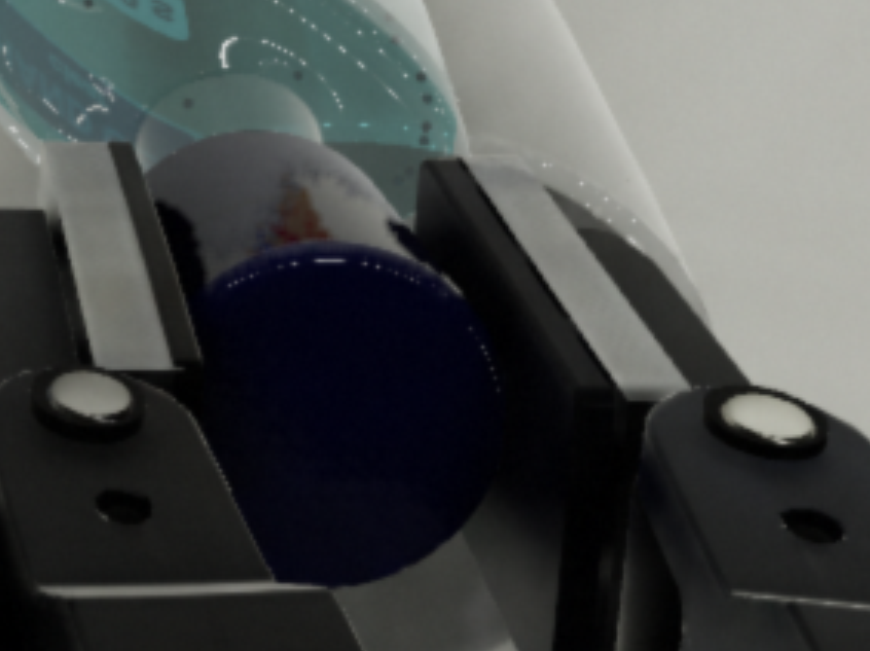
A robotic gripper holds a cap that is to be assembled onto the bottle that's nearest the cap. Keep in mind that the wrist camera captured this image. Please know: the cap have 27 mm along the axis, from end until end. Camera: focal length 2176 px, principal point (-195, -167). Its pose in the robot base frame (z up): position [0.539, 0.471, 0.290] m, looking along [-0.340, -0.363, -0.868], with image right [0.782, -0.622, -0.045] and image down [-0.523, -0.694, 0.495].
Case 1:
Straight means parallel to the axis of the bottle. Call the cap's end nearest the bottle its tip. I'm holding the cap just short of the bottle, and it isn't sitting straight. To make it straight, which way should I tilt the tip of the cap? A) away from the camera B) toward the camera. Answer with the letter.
B
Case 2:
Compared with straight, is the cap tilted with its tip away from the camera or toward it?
It's tilted with its tip away from the camera.
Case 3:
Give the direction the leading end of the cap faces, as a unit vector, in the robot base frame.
[-0.24, -0.25, -0.94]
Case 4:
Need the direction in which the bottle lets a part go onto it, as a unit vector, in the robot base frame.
[0.00, 0.00, -1.00]
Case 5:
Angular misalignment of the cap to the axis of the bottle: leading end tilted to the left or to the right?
Left
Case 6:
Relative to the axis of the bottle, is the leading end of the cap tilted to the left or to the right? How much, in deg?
7 deg left
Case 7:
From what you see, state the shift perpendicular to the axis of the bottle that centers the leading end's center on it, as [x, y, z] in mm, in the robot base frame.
[0.3, -0.3, 0.0]
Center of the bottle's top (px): (229, 149)
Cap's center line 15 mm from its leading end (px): (290, 353)
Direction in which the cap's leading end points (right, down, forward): [0.01, -0.17, 0.99]
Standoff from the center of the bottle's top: 16.1 mm
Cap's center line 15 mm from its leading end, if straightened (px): (277, 416)
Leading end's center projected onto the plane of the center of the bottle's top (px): (224, 147)
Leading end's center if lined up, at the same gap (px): (255, 277)
